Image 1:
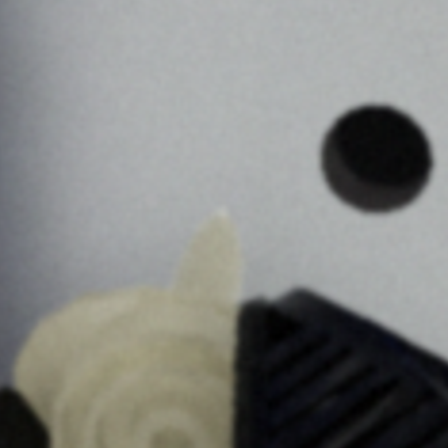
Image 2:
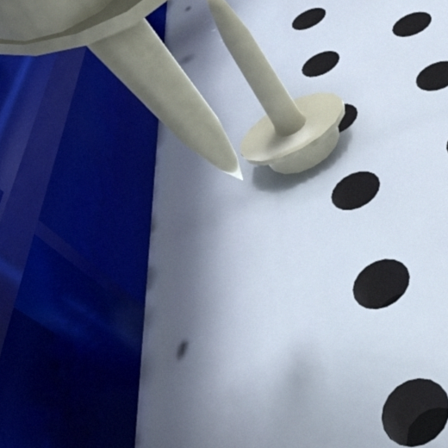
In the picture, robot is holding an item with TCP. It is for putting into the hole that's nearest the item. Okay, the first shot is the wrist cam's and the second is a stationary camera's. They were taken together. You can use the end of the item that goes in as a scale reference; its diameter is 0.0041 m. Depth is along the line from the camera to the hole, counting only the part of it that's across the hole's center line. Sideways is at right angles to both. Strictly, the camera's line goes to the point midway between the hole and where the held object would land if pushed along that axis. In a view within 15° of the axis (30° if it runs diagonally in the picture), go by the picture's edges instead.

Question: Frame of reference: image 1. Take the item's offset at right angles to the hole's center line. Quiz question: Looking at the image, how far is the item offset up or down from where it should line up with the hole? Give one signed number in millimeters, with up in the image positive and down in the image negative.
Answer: +1.3 mm
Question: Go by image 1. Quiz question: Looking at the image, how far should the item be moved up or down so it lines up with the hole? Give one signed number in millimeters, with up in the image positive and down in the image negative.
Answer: -1.3 mm
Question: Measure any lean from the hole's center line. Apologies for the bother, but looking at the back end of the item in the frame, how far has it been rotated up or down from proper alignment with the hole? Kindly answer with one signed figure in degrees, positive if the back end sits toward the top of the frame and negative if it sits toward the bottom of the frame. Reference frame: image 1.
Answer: -12°
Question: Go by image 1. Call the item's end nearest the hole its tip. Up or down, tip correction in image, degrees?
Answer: Down 12°
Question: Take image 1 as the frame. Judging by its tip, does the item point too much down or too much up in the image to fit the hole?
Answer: up
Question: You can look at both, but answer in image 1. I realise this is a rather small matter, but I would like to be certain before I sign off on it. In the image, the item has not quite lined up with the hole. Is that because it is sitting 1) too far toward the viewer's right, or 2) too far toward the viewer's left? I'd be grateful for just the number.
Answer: 2
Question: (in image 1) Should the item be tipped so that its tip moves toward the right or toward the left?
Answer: Its tip should move toward the right.
